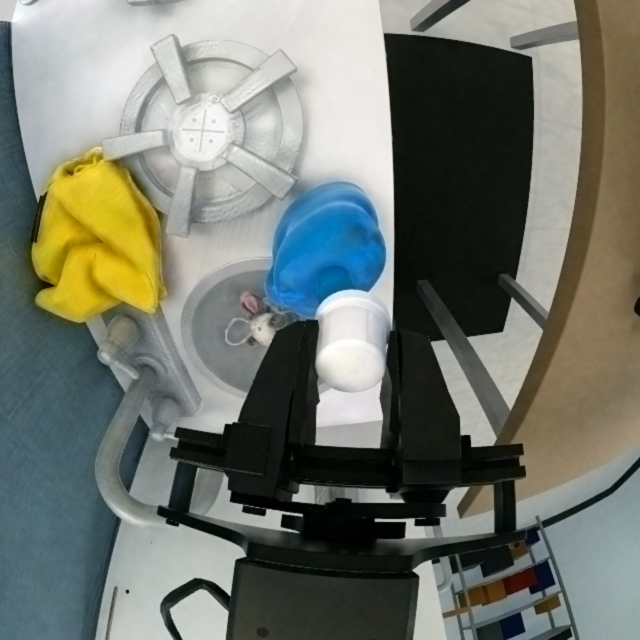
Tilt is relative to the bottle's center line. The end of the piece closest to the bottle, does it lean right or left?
It leans right.
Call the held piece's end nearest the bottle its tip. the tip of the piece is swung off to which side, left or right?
right
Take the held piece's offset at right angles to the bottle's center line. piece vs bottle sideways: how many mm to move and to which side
3.6 mm, left
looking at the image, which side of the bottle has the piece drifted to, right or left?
right
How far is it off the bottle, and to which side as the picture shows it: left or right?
3.6 mm to the right
